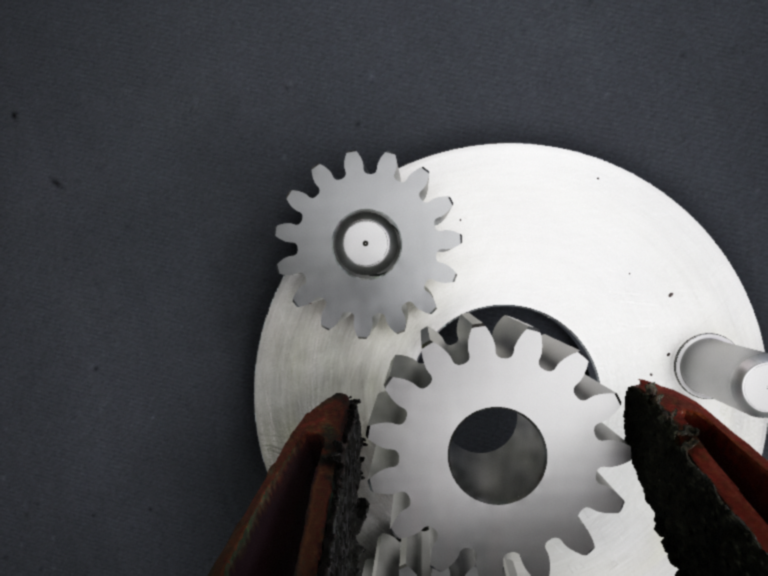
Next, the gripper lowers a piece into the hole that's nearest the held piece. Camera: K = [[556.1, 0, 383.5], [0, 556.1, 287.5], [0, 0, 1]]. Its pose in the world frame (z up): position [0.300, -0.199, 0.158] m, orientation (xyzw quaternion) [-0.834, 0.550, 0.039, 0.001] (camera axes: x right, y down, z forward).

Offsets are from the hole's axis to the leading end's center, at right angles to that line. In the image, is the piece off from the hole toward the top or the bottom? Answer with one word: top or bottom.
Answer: top
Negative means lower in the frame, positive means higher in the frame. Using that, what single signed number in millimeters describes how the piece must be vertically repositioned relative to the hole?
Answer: -5.5 mm
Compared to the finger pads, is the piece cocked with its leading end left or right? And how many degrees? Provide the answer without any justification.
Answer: 0°
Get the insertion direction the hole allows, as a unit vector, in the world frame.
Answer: [0.00, 0.00, -1.00]
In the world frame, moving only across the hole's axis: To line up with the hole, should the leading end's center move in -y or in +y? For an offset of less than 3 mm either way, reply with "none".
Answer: -y
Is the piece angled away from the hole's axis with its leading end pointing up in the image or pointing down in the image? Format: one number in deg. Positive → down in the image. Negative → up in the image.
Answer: 1
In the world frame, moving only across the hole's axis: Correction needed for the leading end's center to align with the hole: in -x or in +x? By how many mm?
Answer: -x, 1.0 mm
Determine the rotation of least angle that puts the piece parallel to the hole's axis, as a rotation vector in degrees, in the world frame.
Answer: [0, -1, 0]
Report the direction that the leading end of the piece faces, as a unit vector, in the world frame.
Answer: [-0.02, 0.00, -1.00]
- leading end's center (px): [479, 415]
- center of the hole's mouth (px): [503, 399]
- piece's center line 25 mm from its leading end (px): [497, 455]
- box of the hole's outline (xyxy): [410, 307, 599, 491]
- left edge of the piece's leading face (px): [375, 414]
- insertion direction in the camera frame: [0.07, -0.04, 1.00]
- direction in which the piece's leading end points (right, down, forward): [0.06, -0.02, 1.00]
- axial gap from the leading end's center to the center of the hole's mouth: 36.7 mm
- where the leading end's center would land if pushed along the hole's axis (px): [465, 379]
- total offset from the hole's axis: 11.7 mm
